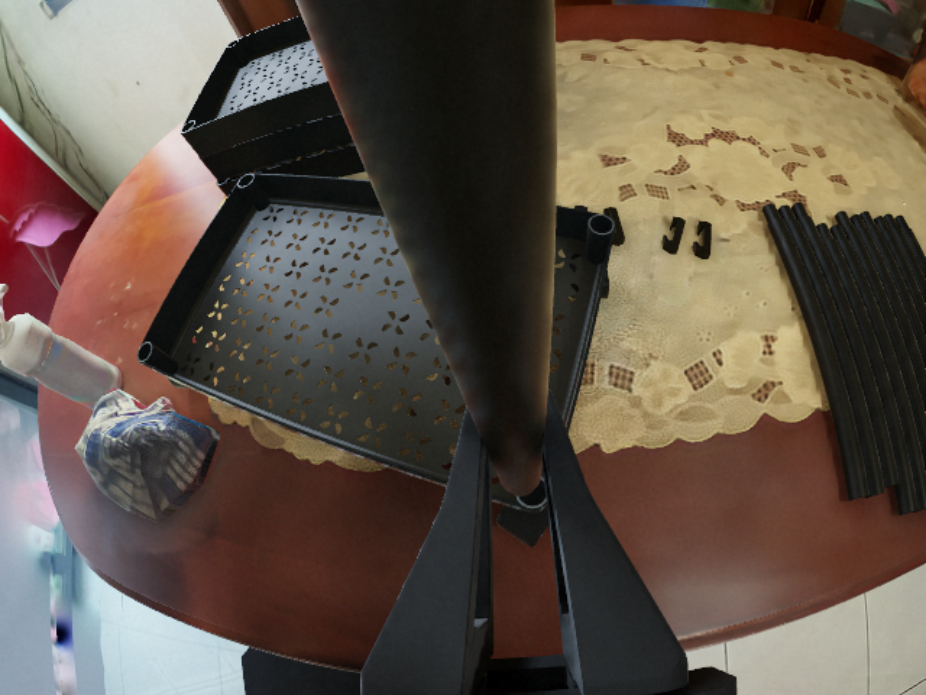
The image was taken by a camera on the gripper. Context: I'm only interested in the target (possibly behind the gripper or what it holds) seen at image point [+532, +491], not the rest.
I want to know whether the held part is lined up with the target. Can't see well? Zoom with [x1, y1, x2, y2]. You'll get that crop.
[440, 410, 590, 560]
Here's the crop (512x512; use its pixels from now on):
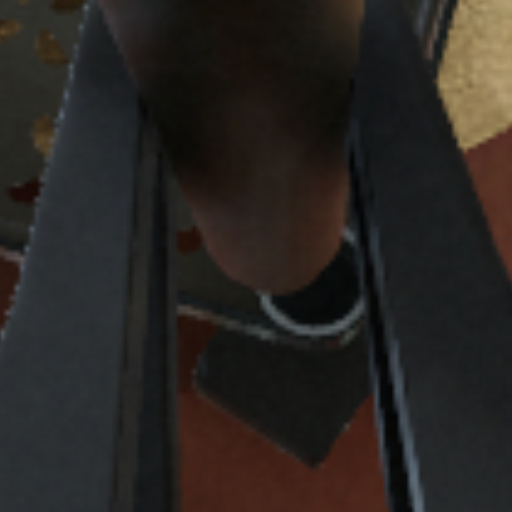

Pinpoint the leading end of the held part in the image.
(277, 243)

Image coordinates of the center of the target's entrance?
(315, 277)

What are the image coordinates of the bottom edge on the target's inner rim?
(317, 325)

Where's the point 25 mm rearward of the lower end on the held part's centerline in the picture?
(271, 209)

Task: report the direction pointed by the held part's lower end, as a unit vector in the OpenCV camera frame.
[0.14, 0.42, 0.89]

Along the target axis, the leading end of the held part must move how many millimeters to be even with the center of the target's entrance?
Hard to tell from nearly end-on: roughly 25 to 50 mm. A look from the side would settle it.

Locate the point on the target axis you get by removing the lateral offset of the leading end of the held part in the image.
(312, 248)

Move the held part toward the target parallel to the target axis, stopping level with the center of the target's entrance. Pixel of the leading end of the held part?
(284, 272)

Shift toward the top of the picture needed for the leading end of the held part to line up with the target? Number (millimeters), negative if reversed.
-1

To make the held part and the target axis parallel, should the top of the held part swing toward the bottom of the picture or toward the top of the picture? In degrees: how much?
0 degrees
